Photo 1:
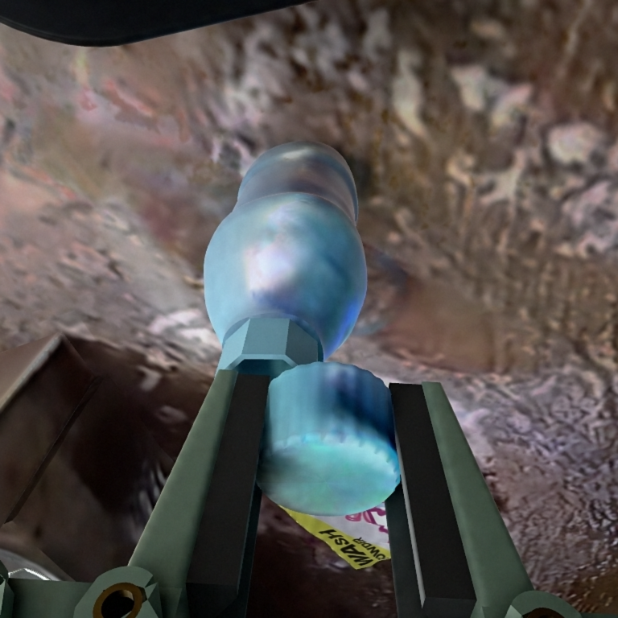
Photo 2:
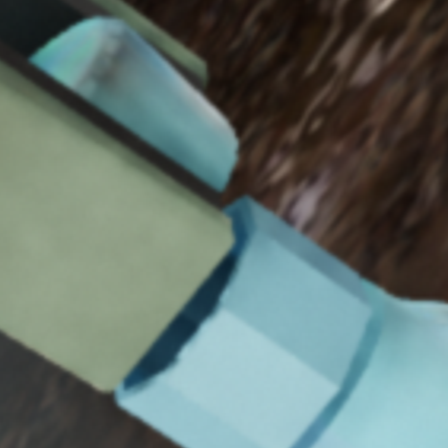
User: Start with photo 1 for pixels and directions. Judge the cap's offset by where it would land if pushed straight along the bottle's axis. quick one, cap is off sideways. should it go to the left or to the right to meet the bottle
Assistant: to the left

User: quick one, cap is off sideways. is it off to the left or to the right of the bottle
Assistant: to the right

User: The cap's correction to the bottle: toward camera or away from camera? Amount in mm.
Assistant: Away from camera, 2 mm.

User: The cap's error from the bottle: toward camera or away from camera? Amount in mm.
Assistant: Toward camera, 2 mm.

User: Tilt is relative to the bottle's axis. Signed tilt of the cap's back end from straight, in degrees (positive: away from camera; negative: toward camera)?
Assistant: +10°

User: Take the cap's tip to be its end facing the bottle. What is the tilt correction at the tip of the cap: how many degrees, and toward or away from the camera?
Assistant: 10° away from the camera

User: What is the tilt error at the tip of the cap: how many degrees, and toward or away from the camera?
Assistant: 10° toward the camera
